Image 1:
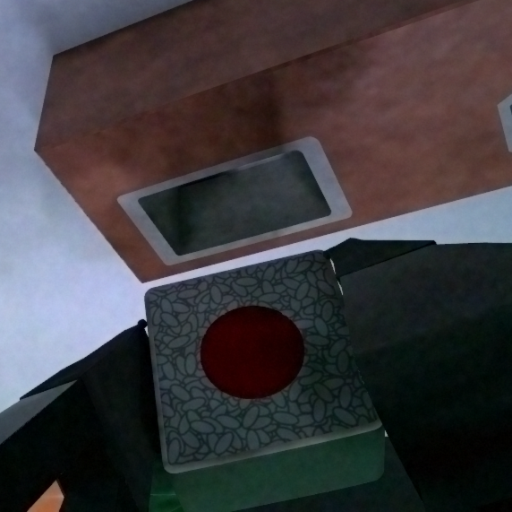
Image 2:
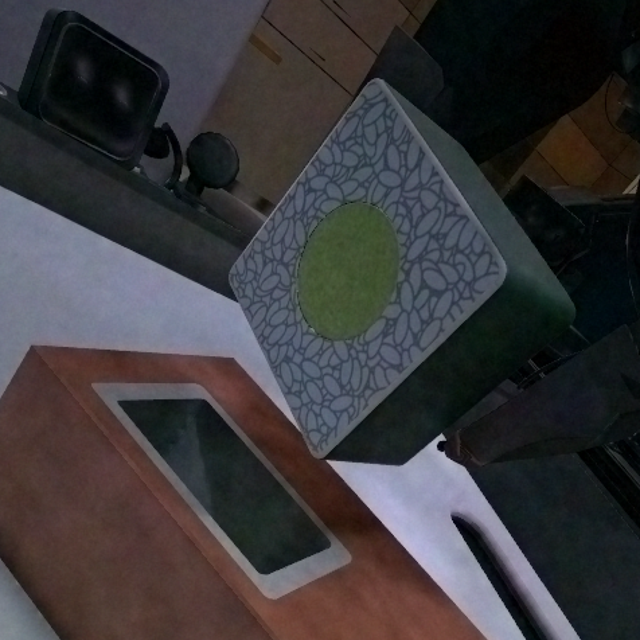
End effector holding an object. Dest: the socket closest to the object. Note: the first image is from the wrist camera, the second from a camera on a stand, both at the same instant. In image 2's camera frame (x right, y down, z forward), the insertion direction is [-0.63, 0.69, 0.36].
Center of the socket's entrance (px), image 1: (234, 206)
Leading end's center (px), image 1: (239, 294)
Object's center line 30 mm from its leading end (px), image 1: (274, 435)
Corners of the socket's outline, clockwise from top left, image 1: (135, 198), (300, 148), (333, 214), (178, 257)
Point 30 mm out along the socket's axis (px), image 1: (240, 319)
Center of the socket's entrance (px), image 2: (230, 477)
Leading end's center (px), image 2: (312, 374)
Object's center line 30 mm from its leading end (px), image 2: (446, 239)
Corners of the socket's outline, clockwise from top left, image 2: (113, 400), (205, 398), (334, 545), (261, 577)
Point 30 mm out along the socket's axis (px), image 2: (334, 346)
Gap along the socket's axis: 24.1 mm
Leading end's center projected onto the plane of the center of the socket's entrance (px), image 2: (230, 477)
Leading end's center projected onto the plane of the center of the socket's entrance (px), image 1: (234, 206)

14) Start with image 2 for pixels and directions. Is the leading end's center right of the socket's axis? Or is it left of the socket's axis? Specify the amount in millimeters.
Right, 0.1 mm

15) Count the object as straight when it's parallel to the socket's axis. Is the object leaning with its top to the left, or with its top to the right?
Top to the right

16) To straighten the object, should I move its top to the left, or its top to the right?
Top to the left

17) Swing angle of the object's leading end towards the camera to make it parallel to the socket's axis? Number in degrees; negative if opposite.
+8

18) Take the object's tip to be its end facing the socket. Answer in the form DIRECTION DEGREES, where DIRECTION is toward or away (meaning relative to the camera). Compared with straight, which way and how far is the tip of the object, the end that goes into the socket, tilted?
away 8

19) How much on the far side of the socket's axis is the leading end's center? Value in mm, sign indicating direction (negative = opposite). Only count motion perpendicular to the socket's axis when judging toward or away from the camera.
0.0

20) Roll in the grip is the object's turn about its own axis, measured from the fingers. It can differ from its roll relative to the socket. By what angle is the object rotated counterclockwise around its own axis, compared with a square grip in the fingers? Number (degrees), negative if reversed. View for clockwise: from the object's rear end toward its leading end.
-16

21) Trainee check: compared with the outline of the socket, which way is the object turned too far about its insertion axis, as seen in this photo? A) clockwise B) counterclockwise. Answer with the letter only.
A
